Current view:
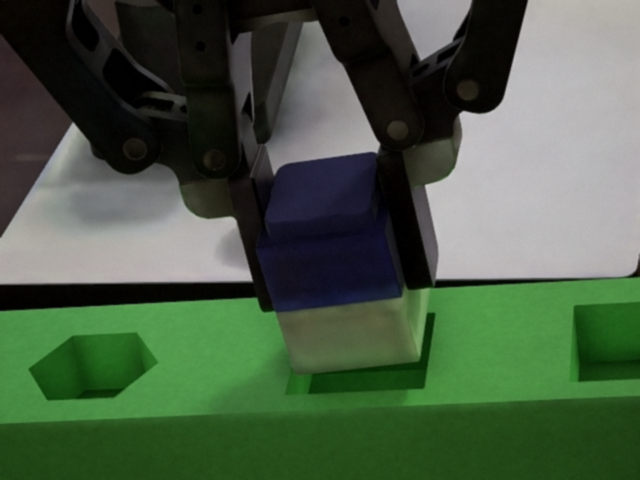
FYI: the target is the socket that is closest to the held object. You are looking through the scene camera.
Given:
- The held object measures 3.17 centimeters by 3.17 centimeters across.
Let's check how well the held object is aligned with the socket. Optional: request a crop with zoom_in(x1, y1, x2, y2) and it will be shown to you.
zoom_in(140, 30, 520, 410)
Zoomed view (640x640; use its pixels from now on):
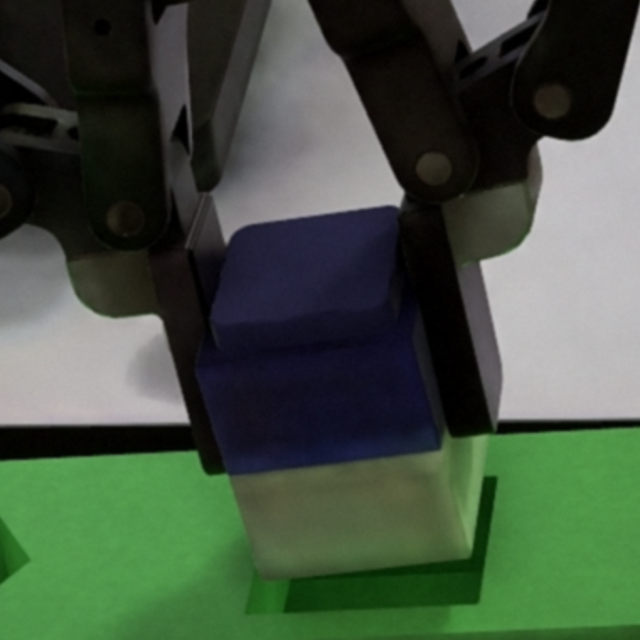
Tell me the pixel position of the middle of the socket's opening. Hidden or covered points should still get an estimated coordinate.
[373, 543]
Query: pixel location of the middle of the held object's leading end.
[377, 505]
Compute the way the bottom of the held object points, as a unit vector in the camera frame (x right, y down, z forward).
[0.24, 0.81, 0.54]
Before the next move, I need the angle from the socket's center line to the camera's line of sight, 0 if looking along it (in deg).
57
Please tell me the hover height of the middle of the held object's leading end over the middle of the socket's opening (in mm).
5.4
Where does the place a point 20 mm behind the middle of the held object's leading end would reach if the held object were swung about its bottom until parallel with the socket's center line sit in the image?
[360, 390]
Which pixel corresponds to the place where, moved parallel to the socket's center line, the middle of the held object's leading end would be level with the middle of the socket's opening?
[382, 535]
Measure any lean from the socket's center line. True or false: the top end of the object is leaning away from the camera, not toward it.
False
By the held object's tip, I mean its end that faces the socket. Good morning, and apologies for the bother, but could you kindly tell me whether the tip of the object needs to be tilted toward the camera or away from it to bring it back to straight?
Toward
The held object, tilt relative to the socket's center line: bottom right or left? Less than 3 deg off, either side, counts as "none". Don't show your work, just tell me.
right
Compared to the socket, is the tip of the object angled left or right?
Right.
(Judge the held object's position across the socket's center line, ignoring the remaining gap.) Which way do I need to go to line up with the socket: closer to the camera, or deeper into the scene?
Closer to the camera.
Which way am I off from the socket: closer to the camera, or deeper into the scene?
Deeper into the scene.
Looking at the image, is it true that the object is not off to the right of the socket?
No
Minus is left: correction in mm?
-1.5 mm
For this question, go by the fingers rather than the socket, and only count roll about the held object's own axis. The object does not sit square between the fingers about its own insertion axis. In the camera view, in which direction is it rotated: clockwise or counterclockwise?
Clockwise
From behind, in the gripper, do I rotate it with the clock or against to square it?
against
